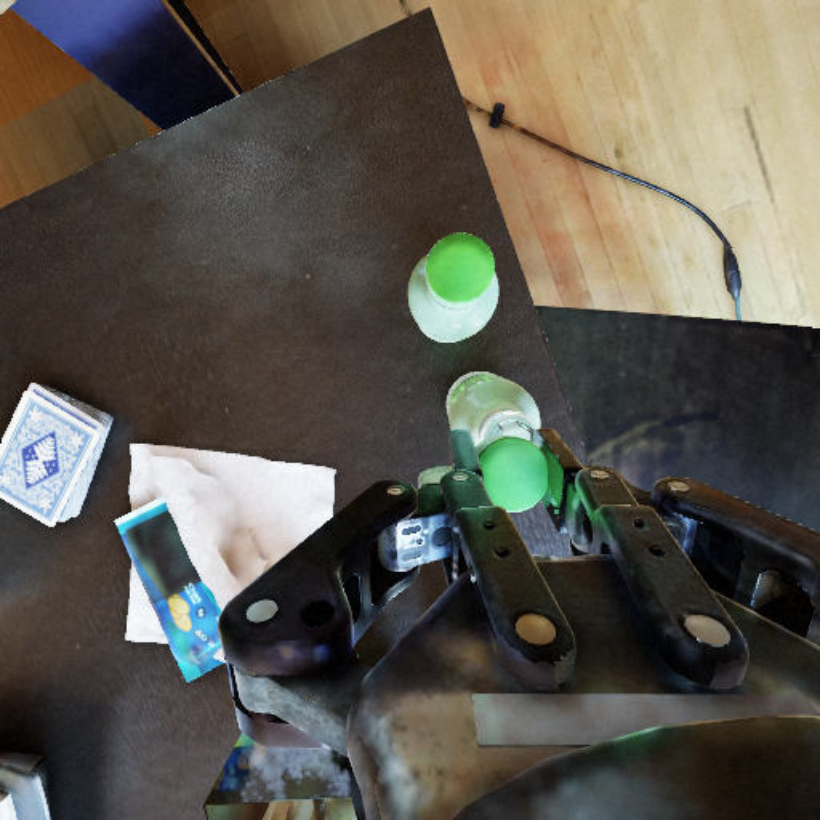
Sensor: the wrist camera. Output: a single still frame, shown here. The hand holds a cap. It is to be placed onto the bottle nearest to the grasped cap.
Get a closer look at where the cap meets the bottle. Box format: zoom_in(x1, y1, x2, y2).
zoom_in(380, 400, 550, 570)
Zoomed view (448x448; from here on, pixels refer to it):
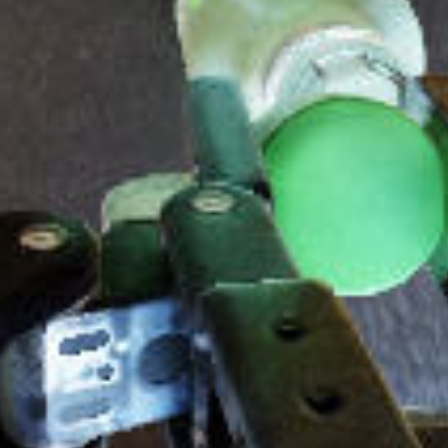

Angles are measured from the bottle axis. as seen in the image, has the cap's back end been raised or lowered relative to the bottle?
it's been raised.

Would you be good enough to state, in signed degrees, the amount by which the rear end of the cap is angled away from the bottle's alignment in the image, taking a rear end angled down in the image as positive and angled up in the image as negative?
-9°

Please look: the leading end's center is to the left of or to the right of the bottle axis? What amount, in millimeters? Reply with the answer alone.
Left, 7.4 mm

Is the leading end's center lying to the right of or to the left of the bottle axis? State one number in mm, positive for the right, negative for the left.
-7.4

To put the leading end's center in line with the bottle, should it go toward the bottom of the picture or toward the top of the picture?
Up

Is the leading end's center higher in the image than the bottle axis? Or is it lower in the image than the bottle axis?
Lower

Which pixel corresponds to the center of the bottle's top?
(363, 130)

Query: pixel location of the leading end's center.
(322, 182)

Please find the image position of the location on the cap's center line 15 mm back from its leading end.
(345, 193)

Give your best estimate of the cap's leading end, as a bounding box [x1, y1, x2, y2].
[231, 91, 413, 274]

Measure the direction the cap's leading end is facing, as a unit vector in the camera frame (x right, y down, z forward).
[0.01, 0.04, 1.00]

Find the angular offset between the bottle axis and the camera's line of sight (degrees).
16°

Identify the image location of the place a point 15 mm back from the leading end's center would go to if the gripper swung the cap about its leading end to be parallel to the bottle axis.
(339, 212)

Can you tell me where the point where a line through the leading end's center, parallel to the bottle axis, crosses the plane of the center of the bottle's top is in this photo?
(312, 165)

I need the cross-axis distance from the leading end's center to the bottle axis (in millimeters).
9.2 mm
